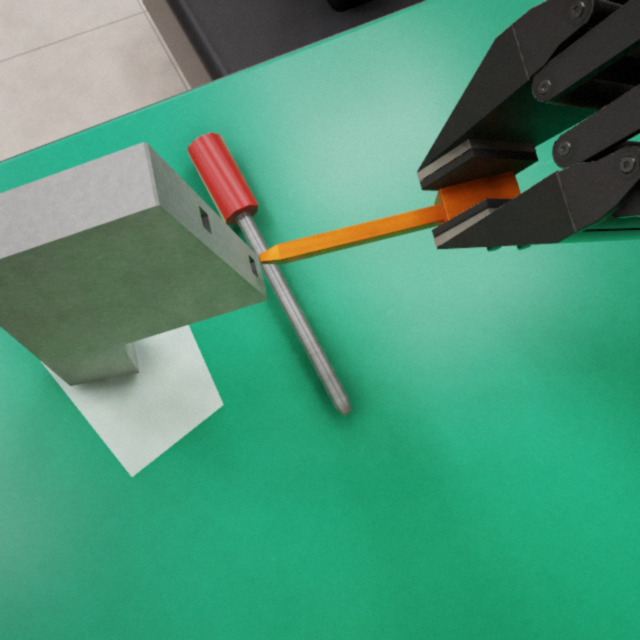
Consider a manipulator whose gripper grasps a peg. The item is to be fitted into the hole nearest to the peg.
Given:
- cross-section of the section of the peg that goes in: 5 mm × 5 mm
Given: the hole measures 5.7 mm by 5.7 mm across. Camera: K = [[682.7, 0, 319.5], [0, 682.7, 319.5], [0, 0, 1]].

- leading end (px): (259, 259)
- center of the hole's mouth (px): (253, 266)
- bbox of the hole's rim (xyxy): [248, 254, 258, 278]
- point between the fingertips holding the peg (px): (463, 209)
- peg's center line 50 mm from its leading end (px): (427, 217)
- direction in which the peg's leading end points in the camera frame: [-0.97, 0.24, 0.01]
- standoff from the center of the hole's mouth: 3 mm
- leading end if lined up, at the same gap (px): (262, 263)
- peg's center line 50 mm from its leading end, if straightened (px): (427, 205)
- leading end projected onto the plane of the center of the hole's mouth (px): (250, 262)

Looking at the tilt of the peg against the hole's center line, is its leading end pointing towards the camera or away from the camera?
towards

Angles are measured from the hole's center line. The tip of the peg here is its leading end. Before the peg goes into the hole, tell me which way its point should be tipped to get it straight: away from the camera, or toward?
Away

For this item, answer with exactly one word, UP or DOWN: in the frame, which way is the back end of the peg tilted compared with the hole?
DOWN

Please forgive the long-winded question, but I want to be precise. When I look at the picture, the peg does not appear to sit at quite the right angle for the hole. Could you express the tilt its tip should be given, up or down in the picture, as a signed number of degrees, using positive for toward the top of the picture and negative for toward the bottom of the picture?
-3.8°

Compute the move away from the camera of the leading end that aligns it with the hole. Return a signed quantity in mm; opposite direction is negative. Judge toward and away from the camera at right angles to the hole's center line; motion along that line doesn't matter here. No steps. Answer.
+1

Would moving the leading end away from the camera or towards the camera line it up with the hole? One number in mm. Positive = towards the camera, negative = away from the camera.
-1

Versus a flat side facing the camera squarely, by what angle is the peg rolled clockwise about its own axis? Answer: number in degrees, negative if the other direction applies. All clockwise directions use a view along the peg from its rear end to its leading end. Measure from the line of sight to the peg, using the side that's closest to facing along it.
+16.4

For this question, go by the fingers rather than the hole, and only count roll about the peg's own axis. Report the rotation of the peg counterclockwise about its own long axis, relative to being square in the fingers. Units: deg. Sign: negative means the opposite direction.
+0.9
